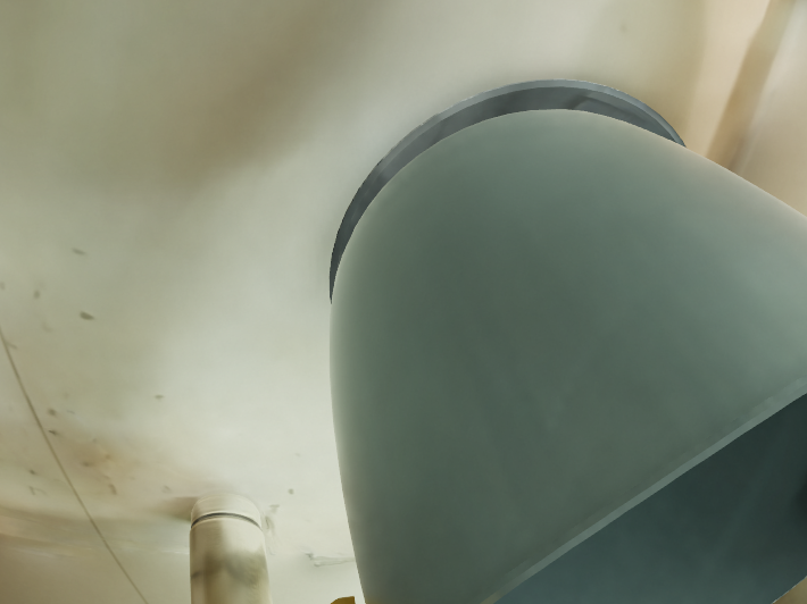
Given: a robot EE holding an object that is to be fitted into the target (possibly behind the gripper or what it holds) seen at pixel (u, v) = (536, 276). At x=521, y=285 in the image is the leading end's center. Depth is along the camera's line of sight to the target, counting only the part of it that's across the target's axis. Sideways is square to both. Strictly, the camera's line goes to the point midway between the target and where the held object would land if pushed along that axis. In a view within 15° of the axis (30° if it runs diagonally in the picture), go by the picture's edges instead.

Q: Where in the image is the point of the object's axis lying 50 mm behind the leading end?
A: x=575, y=365

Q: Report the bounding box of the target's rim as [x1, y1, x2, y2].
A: [336, 87, 697, 412]

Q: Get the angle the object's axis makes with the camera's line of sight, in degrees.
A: 43°

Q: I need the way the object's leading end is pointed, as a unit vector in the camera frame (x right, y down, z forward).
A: [-0.36, -0.48, 0.80]

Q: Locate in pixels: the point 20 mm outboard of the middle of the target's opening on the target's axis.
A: x=554, y=302

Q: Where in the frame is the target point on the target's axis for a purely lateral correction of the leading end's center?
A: x=546, y=291

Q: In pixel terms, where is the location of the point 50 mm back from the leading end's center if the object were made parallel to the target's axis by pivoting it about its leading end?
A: x=573, y=365

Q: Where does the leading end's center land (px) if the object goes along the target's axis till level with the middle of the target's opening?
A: x=511, y=269

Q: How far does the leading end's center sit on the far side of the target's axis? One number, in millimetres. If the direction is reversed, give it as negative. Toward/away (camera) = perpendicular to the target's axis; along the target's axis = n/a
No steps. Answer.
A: -10.8

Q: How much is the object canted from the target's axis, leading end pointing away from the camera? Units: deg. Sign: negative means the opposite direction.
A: -1
